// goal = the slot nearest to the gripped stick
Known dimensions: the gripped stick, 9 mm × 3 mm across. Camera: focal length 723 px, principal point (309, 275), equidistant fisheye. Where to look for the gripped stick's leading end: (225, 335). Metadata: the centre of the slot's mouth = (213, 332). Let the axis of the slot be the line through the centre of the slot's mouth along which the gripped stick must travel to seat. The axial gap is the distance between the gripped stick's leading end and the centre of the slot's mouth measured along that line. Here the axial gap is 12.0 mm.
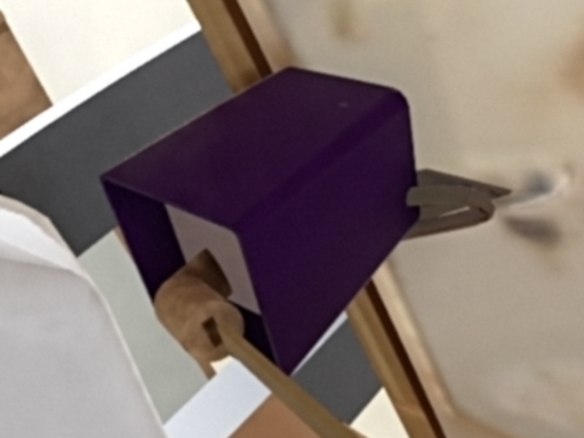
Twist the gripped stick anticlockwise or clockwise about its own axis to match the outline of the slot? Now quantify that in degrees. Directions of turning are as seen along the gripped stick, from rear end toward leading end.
8 degrees anticlockwise
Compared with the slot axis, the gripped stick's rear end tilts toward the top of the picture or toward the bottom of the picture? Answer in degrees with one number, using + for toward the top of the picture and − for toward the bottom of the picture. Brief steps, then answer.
Leading end at (225, 335)
50 mm back along its center line: (293, 397)
If it were straight, that would be at (293, 394)
The difference has a component of 2.7 px toward the bottom of the picture
At about 3.33 px/mm, that's 2.7 / 3.33 = 0.8 mm
Its rear end leans asin(0.8 / 50) = 1° that way, so its leading end points toward the top of the picture
So: -1
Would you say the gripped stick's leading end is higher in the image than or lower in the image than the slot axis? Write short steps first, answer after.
Leading end at (225, 335), slot at (213, 332)
Gap along the axis ≈ 12.0 mm
Pushed straight in, it lands at (212, 324)
Its miss has a component of 8.1 px toward the top of the picture
Scale that way ≈ 2.74 px/mm
Offset = 8.1 / 2.74 = 3.0 mm
So: Higher
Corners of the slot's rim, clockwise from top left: (200, 323), (212, 316), (226, 340), (215, 347)
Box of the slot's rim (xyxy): [200, 316, 226, 347]
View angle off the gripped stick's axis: 30 degrees
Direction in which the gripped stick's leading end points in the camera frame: [-0.47, -0.26, 0.84]
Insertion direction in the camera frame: [-0.46, -0.25, 0.85]
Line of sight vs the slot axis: 28 degrees
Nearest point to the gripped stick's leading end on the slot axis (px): (226, 343)
